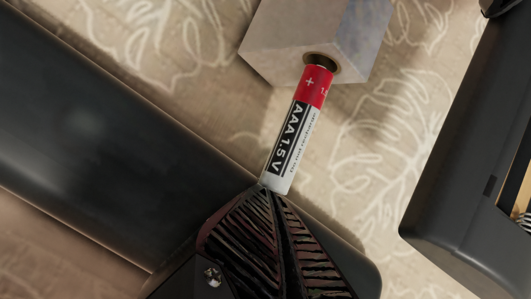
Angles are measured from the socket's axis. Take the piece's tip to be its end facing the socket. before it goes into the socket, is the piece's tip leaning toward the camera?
yes

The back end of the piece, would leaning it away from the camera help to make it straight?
No

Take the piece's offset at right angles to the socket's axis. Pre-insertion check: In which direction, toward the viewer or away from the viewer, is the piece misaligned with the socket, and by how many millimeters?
Toward the viewer, 3.8 mm

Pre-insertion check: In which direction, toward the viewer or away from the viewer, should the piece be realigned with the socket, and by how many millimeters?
Away from the viewer, 3.8 mm
